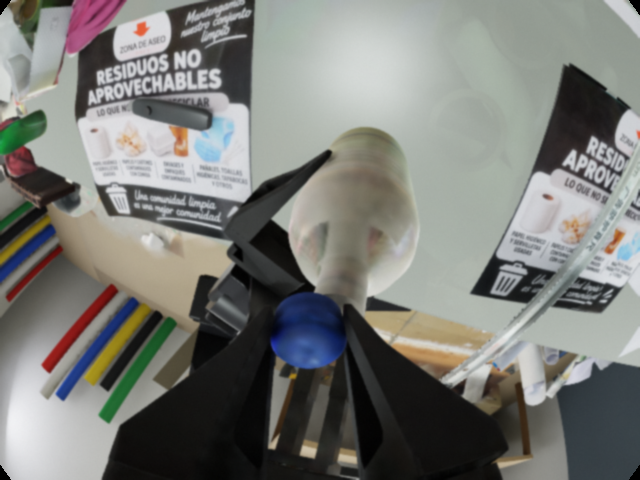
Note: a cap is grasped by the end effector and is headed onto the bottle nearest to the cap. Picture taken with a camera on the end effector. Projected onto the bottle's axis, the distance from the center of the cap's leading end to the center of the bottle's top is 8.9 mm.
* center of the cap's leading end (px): (308, 321)
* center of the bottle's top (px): (336, 312)
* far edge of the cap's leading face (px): (304, 346)
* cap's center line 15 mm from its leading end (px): (308, 345)
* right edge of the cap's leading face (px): (341, 325)
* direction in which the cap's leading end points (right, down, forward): [-0.04, -0.33, 0.94]
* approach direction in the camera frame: [0.21, -0.58, 0.78]
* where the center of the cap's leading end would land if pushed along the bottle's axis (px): (313, 305)
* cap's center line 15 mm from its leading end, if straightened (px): (298, 351)
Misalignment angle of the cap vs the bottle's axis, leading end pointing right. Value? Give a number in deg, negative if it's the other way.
-11
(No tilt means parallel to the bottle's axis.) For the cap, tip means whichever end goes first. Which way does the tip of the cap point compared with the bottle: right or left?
Left
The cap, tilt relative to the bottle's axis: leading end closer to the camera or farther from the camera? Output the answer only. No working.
farther
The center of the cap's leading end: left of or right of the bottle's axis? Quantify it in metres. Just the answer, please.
left, 0.0106 m
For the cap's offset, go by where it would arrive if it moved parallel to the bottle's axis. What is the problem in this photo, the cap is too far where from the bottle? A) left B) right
A
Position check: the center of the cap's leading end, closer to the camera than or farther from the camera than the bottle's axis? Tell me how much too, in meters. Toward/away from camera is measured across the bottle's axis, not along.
closer, 0.0010 m
